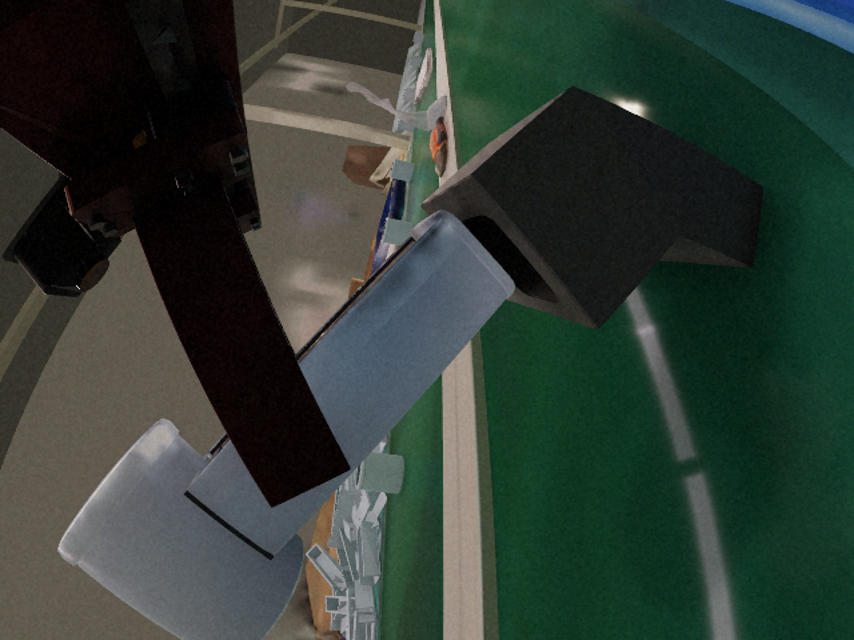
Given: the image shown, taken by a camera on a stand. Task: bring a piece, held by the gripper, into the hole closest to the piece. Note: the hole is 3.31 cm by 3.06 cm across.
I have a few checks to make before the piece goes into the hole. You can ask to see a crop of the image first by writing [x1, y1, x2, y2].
[140, 20, 660, 540]
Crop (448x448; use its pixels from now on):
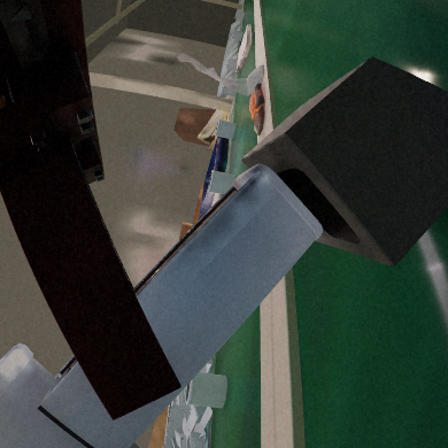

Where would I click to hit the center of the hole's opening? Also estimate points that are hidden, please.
(316, 206)

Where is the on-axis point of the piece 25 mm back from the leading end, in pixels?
(232, 252)

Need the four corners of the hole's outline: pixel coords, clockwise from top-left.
(273, 173), (299, 166), (365, 246), (329, 236)

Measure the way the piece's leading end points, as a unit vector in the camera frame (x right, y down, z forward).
[0.66, -0.72, 0.22]

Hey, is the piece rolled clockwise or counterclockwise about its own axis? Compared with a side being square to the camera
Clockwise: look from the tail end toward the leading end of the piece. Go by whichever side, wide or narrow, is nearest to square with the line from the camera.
Clockwise

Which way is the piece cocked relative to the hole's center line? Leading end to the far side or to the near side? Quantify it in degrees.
Far side, 12 degrees

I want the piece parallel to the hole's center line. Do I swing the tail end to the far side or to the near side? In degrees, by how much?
Far side, 12 degrees

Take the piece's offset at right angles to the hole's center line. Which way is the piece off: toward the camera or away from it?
Away from the camera, 7 mm.

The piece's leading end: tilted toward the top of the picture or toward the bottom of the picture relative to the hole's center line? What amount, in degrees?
Up, 3 degrees

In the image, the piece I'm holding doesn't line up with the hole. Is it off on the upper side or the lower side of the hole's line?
upper

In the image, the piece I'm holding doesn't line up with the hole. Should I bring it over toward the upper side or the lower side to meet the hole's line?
lower
